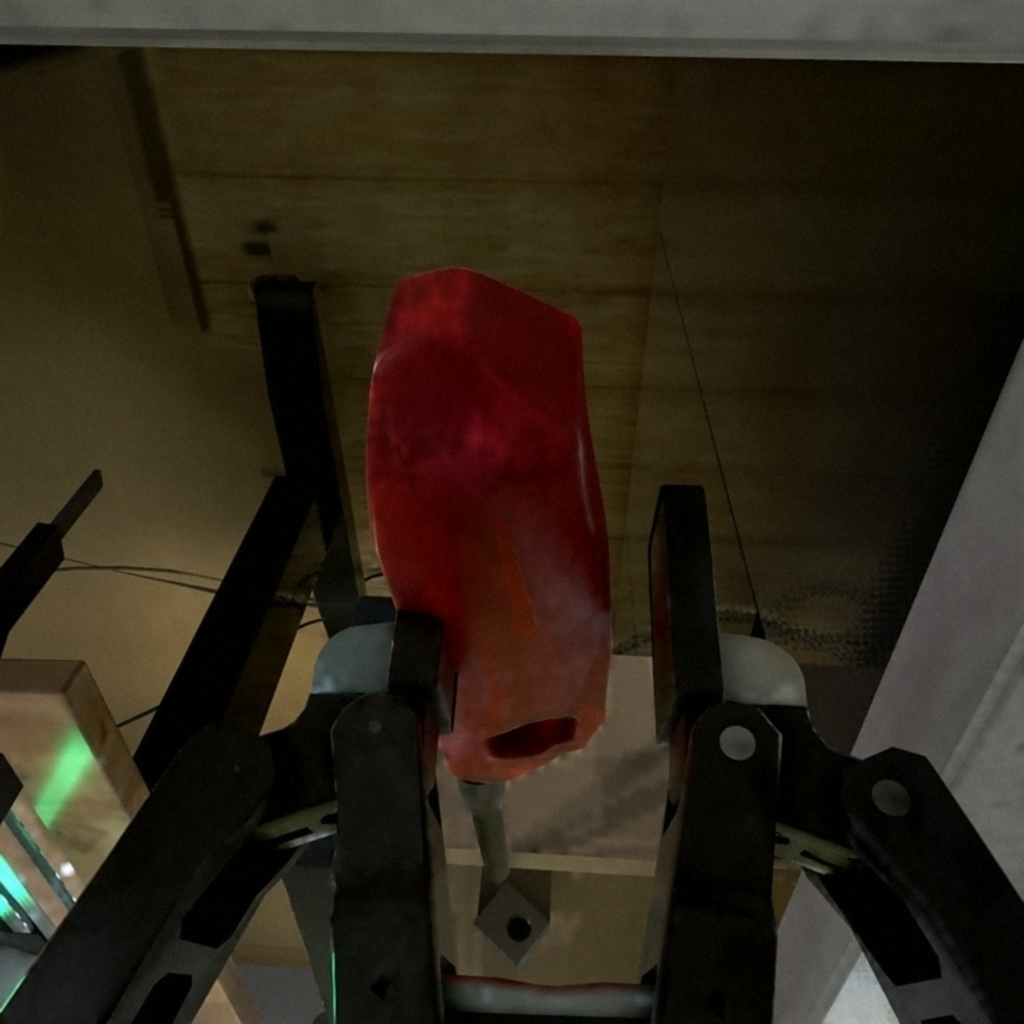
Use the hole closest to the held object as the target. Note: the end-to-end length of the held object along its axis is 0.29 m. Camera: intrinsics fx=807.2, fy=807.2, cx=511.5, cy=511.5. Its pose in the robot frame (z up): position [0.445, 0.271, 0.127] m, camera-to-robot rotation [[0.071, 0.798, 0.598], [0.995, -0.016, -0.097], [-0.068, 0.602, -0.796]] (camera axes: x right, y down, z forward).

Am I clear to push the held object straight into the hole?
No. Move the held object 5.1 mm right. Then guide it straight in.
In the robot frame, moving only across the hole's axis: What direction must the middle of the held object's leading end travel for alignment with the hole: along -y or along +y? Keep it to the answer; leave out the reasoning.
+y
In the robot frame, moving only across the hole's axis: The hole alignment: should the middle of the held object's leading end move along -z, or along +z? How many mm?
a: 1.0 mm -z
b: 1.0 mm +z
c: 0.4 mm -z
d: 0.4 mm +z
a
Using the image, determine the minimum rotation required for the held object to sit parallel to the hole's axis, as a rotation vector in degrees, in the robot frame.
[0, 0, 1]
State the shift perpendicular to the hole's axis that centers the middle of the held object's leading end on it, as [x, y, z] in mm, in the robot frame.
[0.0, 5.1, -1.0]
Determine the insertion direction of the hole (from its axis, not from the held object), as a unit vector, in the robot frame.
[0.95, -0.06, -0.30]
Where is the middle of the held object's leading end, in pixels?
(497, 869)
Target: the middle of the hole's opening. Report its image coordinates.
(518, 927)
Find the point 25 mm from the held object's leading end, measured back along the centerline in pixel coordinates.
(495, 855)
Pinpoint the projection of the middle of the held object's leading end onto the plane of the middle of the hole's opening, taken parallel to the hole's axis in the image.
(509, 928)
